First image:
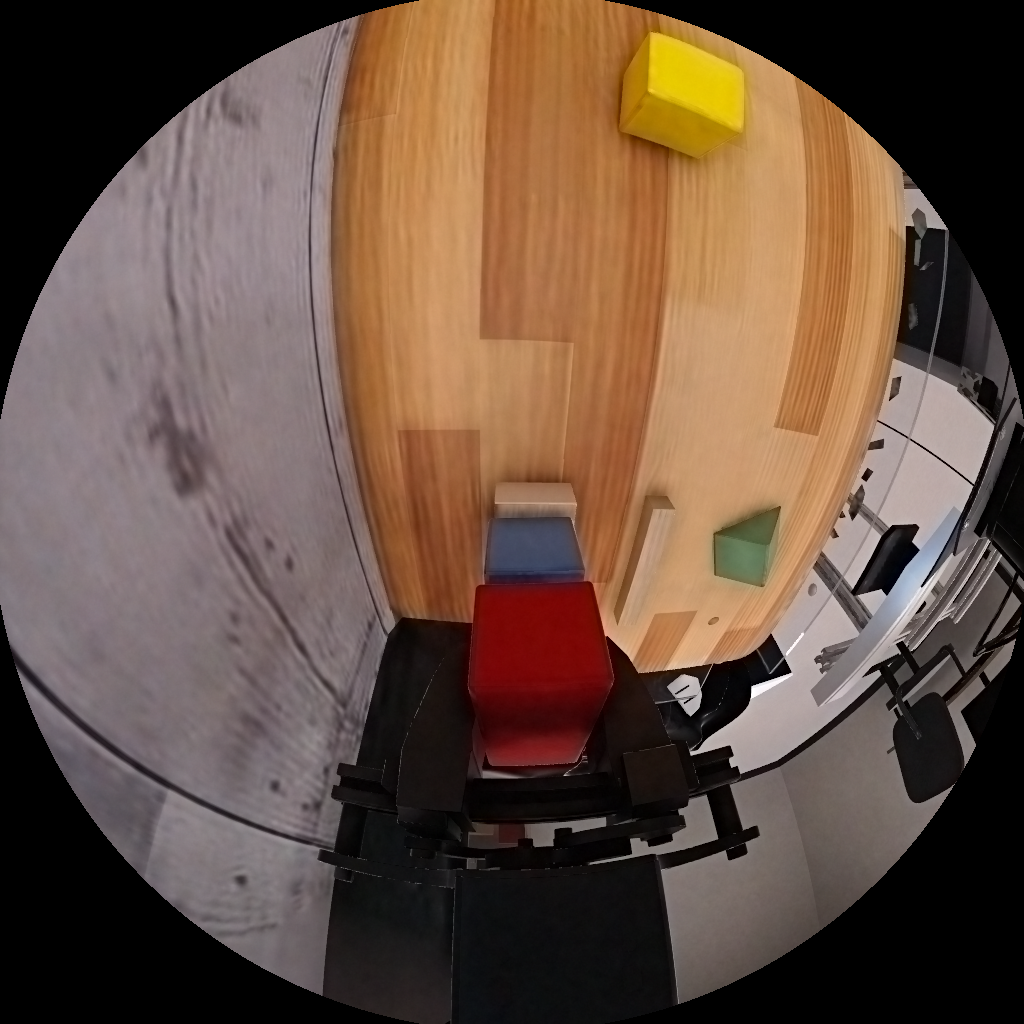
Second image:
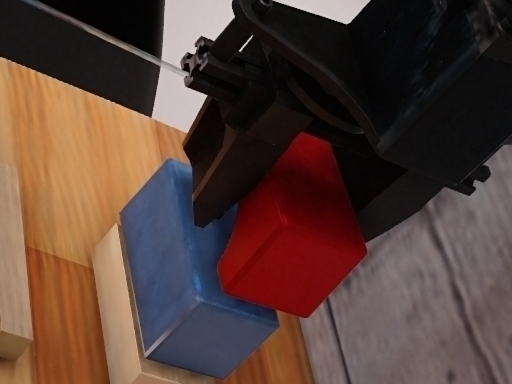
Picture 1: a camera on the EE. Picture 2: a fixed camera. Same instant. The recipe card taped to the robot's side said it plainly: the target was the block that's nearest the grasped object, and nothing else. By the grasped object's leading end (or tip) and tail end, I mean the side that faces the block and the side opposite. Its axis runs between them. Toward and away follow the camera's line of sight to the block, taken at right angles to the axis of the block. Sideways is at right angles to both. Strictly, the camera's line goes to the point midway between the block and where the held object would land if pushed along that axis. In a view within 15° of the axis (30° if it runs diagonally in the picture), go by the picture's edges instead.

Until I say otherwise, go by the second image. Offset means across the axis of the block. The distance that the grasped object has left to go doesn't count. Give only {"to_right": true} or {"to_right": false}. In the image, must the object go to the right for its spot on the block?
{"to_right": false}
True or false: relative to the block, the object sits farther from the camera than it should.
False
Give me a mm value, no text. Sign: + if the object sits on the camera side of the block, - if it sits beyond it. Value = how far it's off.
2.8
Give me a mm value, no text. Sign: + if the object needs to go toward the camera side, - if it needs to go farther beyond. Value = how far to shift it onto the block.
-2.8
